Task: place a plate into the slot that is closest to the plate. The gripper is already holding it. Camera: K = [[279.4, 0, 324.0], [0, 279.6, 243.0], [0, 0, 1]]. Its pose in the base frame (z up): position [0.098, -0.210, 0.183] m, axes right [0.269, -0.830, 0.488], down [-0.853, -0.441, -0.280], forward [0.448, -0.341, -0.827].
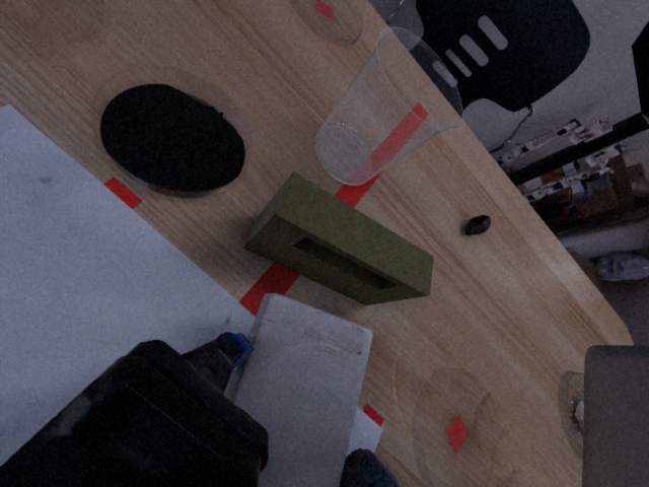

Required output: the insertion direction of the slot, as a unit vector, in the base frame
[1.00, 0.00, 0.00]

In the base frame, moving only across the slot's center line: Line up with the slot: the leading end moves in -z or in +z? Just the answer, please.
-z

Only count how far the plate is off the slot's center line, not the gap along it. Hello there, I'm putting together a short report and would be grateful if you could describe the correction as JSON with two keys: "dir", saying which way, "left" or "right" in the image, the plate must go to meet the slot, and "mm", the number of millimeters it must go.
{"dir": "right", "mm": 6.6}

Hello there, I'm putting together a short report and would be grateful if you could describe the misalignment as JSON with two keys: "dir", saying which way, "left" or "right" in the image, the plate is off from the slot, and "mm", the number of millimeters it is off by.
{"dir": "left", "mm": 6.6}
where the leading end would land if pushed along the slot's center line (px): (337, 258)

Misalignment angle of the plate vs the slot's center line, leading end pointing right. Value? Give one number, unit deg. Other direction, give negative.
1

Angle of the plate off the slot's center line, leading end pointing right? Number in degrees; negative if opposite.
1
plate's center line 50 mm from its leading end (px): (291, 416)
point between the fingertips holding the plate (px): (297, 395)
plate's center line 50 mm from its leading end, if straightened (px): (291, 419)

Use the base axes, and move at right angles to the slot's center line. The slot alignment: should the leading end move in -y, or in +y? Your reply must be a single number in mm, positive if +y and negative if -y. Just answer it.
-9.5
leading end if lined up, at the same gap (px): (333, 317)
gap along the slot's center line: 31.6 mm
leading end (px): (322, 311)
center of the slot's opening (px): (347, 266)

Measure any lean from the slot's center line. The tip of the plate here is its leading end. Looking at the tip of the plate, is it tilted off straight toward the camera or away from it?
Toward

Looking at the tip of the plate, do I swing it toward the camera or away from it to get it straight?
Away
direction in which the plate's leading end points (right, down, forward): [0.29, -0.89, 0.35]

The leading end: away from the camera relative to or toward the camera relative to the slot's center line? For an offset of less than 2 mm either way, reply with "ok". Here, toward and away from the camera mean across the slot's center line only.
toward
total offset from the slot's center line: 10.2 mm
